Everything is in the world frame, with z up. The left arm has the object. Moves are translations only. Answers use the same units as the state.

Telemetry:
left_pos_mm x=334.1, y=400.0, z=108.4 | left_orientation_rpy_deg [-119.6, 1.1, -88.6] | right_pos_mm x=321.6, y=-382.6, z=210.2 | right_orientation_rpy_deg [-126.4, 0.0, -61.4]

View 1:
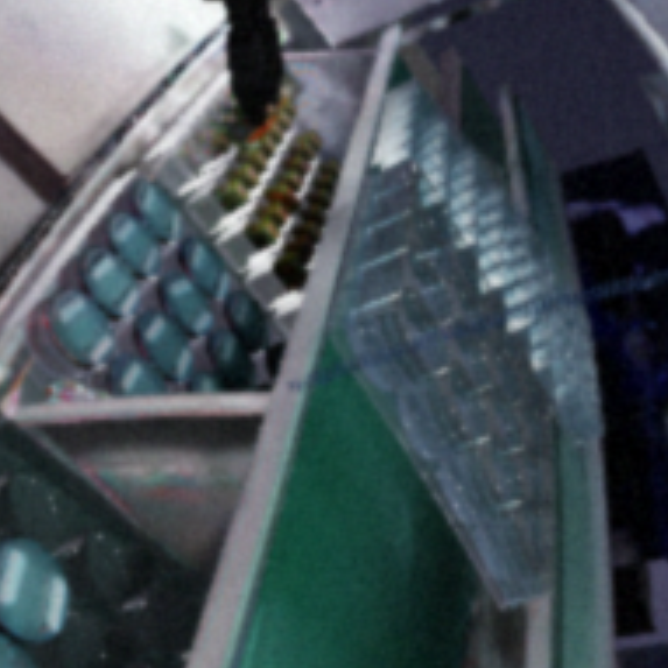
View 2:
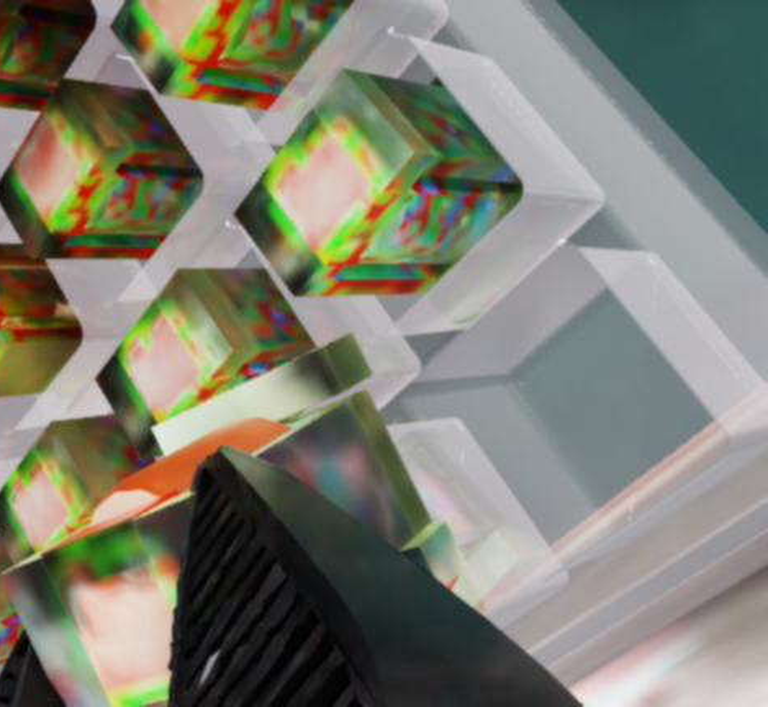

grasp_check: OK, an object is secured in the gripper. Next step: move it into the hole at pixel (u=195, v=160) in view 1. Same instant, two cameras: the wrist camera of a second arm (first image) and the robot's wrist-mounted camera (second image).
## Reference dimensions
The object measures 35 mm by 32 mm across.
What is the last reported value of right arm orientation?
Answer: [-126.4, 0.0, -61.4]

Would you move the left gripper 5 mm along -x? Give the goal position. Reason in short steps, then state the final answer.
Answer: Now at x=334.1, y=400.0, z=108.4
Move by x=-5.0, y=0.0, z=0.0
x: 334.1 - 5.0 = 329.1
y: 400.0 + 0.0 = 400.0
z: 108.4 + 0.0 = 108.4
Answer: x=329.1, y=400.0, z=108.4
